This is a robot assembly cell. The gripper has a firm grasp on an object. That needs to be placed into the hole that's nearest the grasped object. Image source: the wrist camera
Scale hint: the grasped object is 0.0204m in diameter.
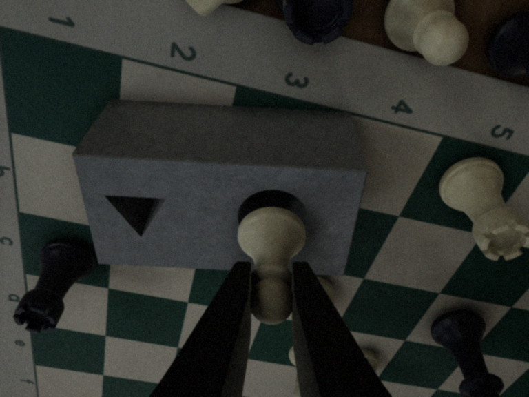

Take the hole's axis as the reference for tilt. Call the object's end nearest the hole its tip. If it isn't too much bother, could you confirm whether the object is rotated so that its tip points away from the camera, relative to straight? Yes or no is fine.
No
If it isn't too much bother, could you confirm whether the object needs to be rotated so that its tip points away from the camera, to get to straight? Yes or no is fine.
Yes
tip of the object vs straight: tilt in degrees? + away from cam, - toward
-1.6°
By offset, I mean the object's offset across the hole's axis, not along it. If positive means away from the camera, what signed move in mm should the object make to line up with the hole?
-2.5 mm
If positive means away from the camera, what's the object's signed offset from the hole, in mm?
+2.5 mm
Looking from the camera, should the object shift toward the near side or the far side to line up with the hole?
Near side
